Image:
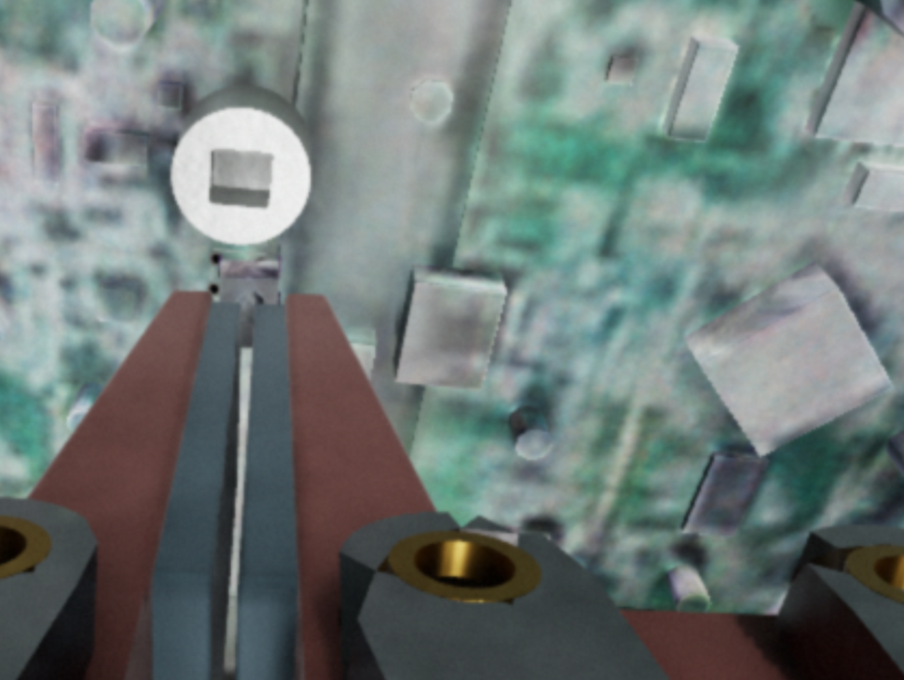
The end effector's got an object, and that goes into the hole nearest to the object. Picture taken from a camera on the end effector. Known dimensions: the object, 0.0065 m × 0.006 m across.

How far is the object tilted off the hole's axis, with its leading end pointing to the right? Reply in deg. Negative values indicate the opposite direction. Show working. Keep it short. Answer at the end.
Leading end at (250, 276)
10 mm back along its center line: (247, 332)
If it were straight, that would be at (245, 319)
The difference has a component of 3.6 px to the right
At about 10.03 px/mm, that's 3.6 / 10.03 = 0.4 mm
Its rear end leans asin(0.4 / 10) = 2° that way, so its leading end points to the left
Answer: -2

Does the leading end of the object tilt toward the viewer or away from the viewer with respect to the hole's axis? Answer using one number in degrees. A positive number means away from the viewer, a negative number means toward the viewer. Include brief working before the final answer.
Leading end at (250, 276)
10 mm back along its center line: (247, 332)
If it were straight, that would be at (245, 319)
The difference has a component of 13.4 px away from the viewer
At about 9.02 px/mm, that's 13.4 / 9.02 = 1.5 mm
Its rear end leans asin(1.5 / 10) = 9° that way, so its leading end points toward the viewer
Answer: -9

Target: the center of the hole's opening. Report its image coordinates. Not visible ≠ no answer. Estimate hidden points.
(240, 178)

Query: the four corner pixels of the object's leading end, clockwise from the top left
(219, 254), (281, 255), (280, 298), (220, 296)

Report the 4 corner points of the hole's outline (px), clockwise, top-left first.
(211, 147), (273, 153), (268, 208), (208, 203)

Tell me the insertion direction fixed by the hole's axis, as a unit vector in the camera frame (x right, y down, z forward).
[0.06, -0.58, 0.81]

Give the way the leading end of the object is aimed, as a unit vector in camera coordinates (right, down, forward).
[0.04, -0.70, 0.72]

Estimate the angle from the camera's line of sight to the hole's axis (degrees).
20

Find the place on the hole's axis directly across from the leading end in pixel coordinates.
(230, 246)

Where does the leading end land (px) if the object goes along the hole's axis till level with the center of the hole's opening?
(257, 206)
